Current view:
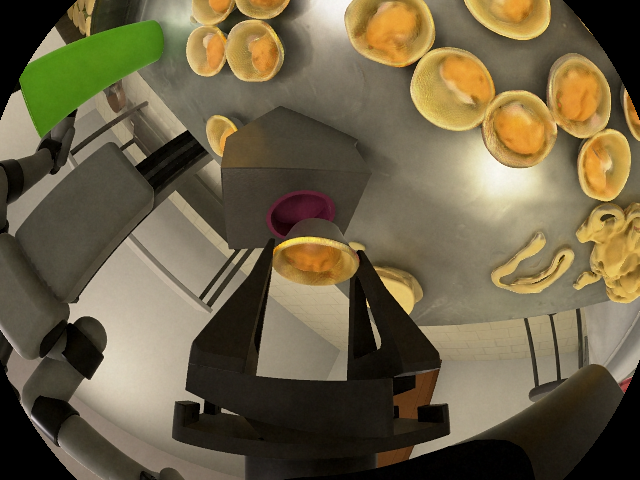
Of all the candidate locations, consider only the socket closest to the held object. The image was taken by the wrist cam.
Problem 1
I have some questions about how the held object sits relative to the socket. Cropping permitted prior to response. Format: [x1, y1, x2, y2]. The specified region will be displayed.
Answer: [180, 100, 360, 280]
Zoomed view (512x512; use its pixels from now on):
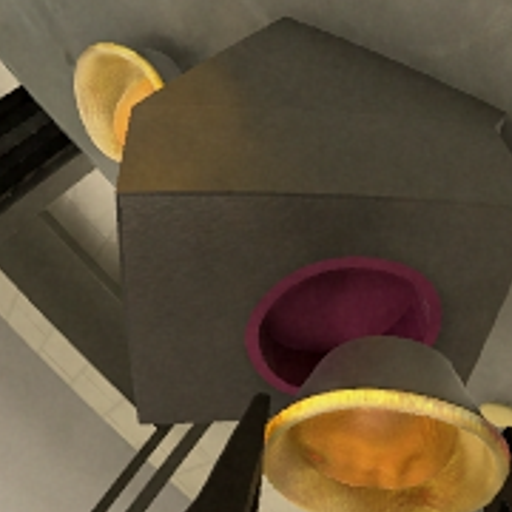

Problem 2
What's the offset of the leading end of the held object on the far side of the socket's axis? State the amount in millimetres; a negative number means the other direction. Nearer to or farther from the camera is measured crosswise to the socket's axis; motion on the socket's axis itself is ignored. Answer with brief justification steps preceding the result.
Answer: Leading end at (384, 379), socket at (343, 334)
Gap along the axis ≈ 24.0 mm
Pushed straight in, it lands at (364, 304)
Its miss has a component of 24.7 px closer to the camera
Scale that way ≈ 2.75 px/mm
Offset = 24.7 / 2.75 = 9.0 mm
Answer: -9.0

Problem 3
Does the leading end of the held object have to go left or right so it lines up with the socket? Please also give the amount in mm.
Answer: 6.7 mm left

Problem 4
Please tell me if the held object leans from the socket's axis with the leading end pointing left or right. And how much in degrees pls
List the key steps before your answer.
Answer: Leading end at (384, 379)
20 mm back along its center line: (382, 457)
If it were straight, that would be at (404, 455)
The difference has a component of 22.4 px left
At about 4.92 px/mm, that's 22.4 / 4.92 = 4.6 mm
Its tail end leans asin(4.6 / 20) = 13° that way, so its leading end points right
Answer: 13 degrees right

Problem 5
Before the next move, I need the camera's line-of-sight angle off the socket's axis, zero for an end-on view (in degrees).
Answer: 48

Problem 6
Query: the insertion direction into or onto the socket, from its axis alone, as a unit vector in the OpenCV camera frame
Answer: [-0.22, -0.78, 0.58]

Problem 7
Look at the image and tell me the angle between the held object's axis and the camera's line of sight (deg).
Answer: 52

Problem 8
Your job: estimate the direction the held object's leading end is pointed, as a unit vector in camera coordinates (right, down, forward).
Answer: [0.01, -0.81, 0.59]

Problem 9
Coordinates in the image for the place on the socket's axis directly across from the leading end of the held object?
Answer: (361, 410)

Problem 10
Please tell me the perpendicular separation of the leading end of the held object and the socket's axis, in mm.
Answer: 11.2
